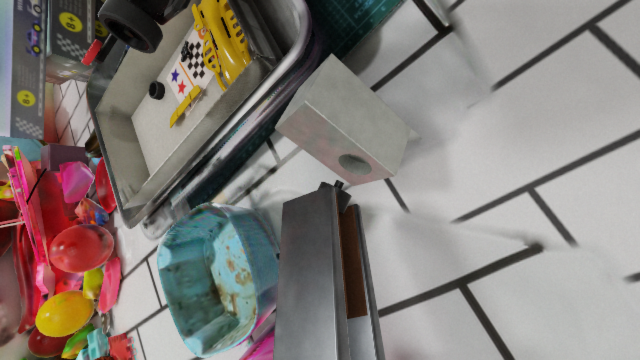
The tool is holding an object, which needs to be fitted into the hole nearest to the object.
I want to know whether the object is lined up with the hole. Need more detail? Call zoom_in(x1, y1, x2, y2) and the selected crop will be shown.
zoom_in(310, 120, 410, 220)
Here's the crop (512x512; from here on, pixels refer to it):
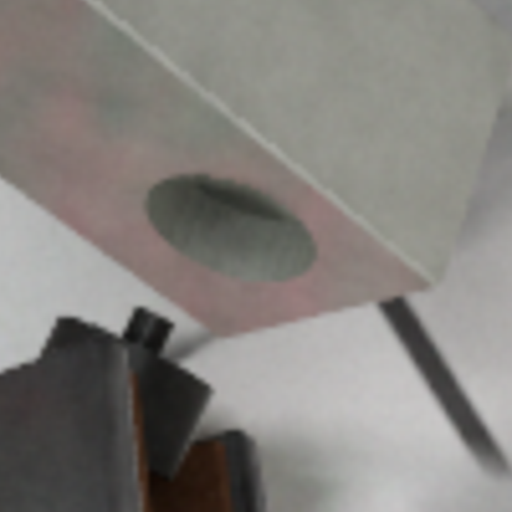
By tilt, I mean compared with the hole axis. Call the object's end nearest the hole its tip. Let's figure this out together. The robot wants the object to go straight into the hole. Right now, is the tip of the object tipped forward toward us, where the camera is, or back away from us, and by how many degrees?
Forward toward us, 17 degrees.
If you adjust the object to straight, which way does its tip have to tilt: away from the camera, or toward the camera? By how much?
Away from the camera, 17 degrees
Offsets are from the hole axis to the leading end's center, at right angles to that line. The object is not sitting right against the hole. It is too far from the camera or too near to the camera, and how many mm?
Too near to the camera, by 2.4 mm.
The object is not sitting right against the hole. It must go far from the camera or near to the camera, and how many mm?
Far from the camera, by 2.4 mm.
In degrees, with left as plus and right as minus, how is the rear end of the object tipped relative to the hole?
+3°
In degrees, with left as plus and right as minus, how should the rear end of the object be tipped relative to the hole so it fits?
-3°
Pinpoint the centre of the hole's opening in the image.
(229, 231)
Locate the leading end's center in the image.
(154, 316)
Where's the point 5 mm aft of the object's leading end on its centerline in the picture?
(131, 364)
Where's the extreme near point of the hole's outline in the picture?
(249, 186)
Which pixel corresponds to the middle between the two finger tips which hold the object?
(64, 437)
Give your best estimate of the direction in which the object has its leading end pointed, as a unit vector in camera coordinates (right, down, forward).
[0.45, -0.89, 0.12]
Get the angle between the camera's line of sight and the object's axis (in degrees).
82°
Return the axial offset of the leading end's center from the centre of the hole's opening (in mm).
12.8 mm
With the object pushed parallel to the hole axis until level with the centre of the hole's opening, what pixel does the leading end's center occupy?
(201, 206)
